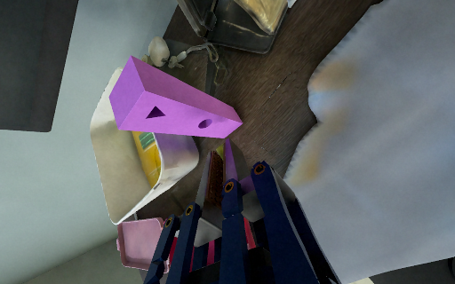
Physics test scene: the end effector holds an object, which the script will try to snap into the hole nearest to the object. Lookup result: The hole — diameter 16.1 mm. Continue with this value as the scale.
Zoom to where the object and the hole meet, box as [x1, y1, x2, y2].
[150, 70, 250, 170]
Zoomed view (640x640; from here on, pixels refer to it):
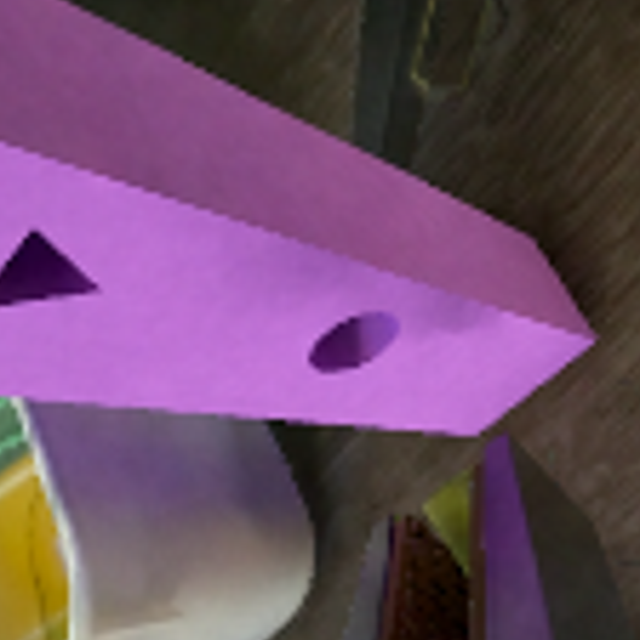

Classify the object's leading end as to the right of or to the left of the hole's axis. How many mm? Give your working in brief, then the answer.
Leading end at [454, 481], hole at [355, 343]
Gap along the axis ≈ 28.9 mm
Pushed straight in, it lands at [374, 334]
Its miss has a component of 20.8 px right
Scale that way ≈ 6.12 px/mm
Offset = 20.8 / 6.12 = 3.4 mm
Answer: 3.4 mm right

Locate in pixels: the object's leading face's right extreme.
[489, 459]

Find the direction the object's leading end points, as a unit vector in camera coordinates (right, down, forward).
[-0.55, -0.82, 0.12]

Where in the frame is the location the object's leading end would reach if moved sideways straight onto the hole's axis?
[435, 491]
